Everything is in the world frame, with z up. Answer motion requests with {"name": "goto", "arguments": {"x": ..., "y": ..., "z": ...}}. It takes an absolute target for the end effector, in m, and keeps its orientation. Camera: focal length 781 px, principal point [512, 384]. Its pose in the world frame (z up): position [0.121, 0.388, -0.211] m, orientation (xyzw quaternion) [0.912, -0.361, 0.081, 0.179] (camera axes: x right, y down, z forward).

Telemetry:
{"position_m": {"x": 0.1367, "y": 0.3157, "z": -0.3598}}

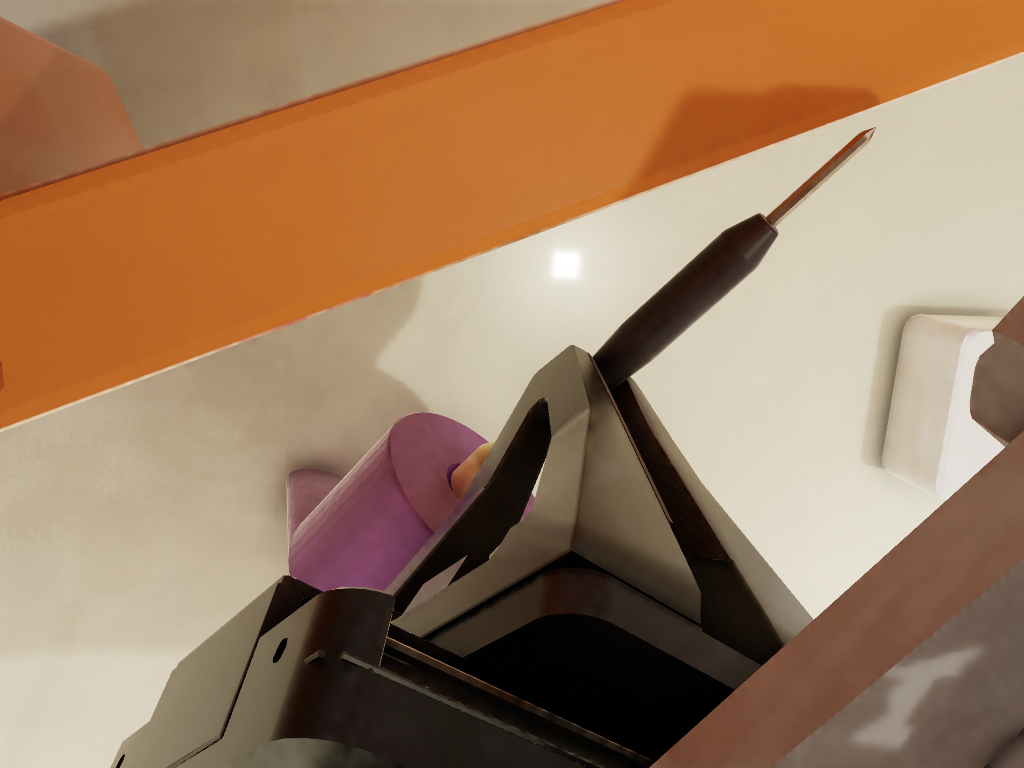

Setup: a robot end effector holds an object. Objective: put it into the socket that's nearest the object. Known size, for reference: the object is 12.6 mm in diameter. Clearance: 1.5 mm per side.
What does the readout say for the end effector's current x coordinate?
0.1367
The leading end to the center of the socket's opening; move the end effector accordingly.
{"name": "goto", "arguments": {"x": 0.1375, "y": 0.3144, "z": -0.3626}}
